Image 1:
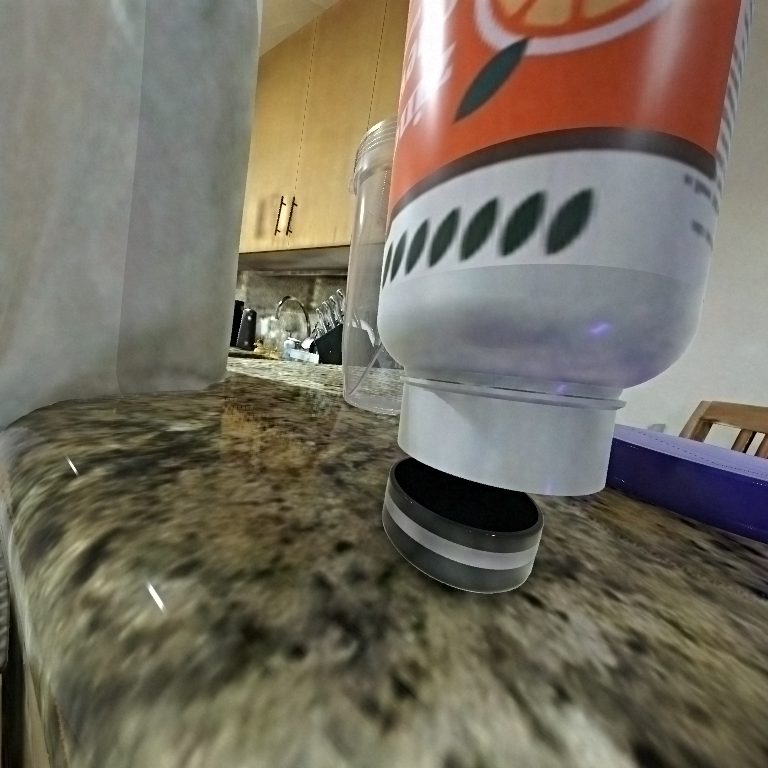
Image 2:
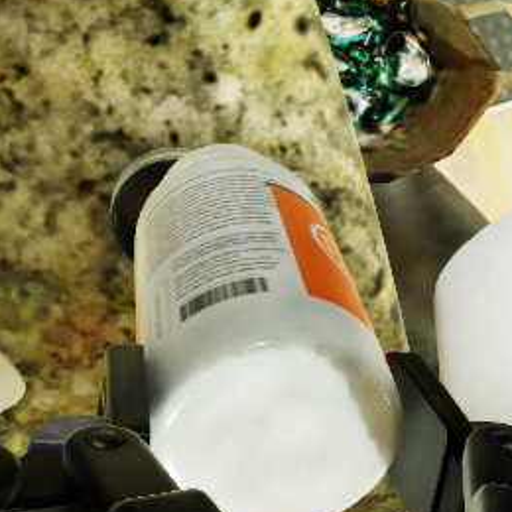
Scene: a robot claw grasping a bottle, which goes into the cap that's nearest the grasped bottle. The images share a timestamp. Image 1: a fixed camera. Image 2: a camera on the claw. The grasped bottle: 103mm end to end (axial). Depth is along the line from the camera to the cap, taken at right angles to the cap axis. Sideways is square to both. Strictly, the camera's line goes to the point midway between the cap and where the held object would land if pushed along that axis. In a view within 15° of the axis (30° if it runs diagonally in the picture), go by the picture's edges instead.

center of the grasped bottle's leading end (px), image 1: (487, 451)
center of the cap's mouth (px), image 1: (461, 485)
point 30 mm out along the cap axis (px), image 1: (485, 377)
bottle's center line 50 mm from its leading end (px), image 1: (521, 196)
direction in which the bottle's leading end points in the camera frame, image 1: [-0.11, 0.99, 0.06]
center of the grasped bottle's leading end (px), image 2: (221, 203)
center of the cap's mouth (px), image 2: (174, 220)
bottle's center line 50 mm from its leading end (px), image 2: (242, 295)
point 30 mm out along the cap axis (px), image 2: (179, 260)
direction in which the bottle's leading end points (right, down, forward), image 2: [0.00, -0.56, 0.83]
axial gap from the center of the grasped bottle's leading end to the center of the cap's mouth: 16 mm
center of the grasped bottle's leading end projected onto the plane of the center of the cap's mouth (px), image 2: (216, 184)
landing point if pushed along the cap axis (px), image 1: (471, 523)
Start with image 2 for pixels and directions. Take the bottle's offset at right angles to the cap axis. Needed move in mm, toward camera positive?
-9 mm
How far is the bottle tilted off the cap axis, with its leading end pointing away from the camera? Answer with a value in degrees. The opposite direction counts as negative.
-5
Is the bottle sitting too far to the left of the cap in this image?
No
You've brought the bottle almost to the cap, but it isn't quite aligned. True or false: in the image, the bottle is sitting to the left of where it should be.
False
